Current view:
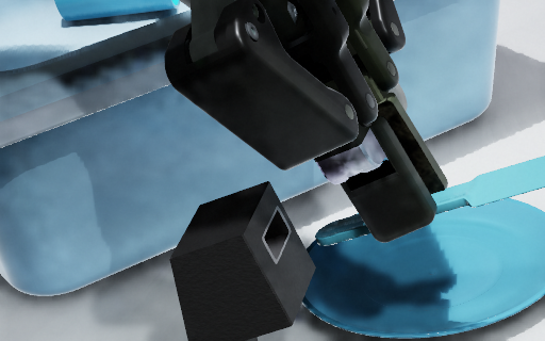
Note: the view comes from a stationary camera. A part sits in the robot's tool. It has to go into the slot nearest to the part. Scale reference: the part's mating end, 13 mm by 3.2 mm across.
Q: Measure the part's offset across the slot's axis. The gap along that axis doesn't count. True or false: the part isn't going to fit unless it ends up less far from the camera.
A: True

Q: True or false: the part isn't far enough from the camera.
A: False

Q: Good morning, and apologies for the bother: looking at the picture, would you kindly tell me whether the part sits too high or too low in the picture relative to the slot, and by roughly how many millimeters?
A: Too low, by 5.0 mm

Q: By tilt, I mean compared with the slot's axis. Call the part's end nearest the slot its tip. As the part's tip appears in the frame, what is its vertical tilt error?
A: Tip tilted up

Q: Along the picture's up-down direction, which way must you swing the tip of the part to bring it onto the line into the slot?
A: Downward
